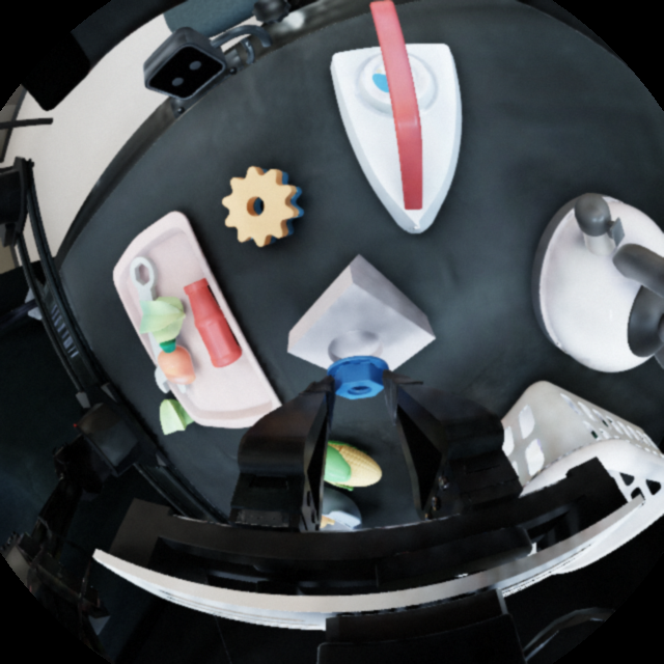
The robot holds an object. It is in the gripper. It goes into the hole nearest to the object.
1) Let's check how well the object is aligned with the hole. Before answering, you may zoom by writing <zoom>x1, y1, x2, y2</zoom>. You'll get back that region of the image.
<zoom>290, 270, 440, 420</zoom>
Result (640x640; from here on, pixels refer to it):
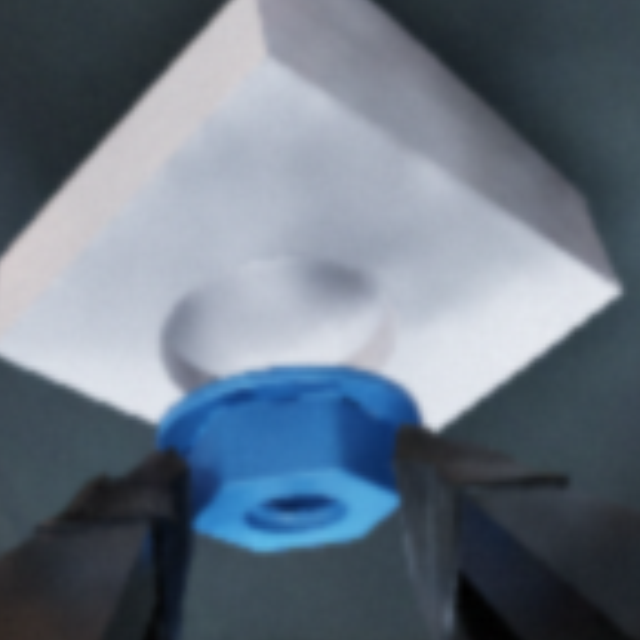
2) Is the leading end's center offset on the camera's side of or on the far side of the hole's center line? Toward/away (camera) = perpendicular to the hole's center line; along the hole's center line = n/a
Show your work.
Leading end at [288, 426], hole at [279, 344]
Gap along the axis ≈ 21.5 mm
Pushed straight in, it lands at [272, 307]
Its miss has a component of 37.2 px towards the camera
Scale that way ≈ 4.64 px/mm
Offset = 37.2 / 4.64 = 8.0 mm
Final answer: Camera's side
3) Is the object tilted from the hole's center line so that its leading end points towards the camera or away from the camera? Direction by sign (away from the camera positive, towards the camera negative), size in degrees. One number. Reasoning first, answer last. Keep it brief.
Leading end at [288, 426]
10 mm back along its center line: [294, 496]
If it were straight, that would be at [297, 489]
The difference has a component of 8.9 px away from the camera
At about 4.43 px/mm, that's 8.9 / 4.43 = 2.0 mm
Its tail end leans asin(2.0 / 10) = 12° that way, so its leading end points towards the camera
Final answer: -12
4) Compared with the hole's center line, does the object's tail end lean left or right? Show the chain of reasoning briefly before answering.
Leading end at [288, 426]
10 mm back along its center line: [294, 496]
If it were straight, that would be at [297, 489]
The difference has a component of 3.2 px left
At about 8.01 px/mm, that's 3.2 / 8.01 = 0.4 mm
Its tail end leans asin(0.4 / 10) = 2° that way, so its leading end points right
Final answer: Left
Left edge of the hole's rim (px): [160, 360]
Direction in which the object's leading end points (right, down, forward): [-0.04, -0.83, 0.56]
